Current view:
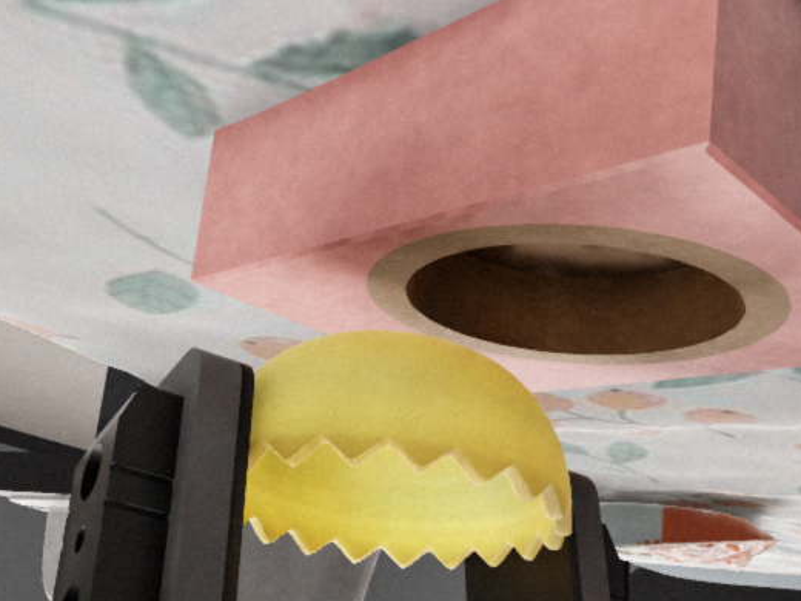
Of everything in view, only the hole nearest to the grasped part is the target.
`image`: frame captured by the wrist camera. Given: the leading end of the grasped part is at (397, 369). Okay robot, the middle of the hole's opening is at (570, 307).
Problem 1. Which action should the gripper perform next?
Tilt the grasped part's rear end 9° farther from the camera, pivoting on its leading end. Shift the grasped part 22.5 mm right and 5.5 mm farther from the camera. Then guide it straight in.
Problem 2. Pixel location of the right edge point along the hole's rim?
(739, 322)
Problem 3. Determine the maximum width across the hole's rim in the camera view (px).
338 px
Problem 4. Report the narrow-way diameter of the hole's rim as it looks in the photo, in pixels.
110 px
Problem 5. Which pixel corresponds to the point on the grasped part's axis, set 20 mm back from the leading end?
(382, 513)
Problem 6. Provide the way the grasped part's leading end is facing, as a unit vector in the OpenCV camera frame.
[0.10, -0.93, 0.35]
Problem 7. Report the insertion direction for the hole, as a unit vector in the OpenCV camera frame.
[0.12, -0.97, 0.19]
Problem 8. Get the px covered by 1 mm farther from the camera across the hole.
2.4
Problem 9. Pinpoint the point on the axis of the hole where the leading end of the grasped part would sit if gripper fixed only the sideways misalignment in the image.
(562, 395)
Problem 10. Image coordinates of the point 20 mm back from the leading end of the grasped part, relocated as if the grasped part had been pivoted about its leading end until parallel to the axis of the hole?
(380, 517)
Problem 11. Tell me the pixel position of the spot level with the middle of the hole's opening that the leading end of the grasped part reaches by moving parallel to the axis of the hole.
(408, 279)
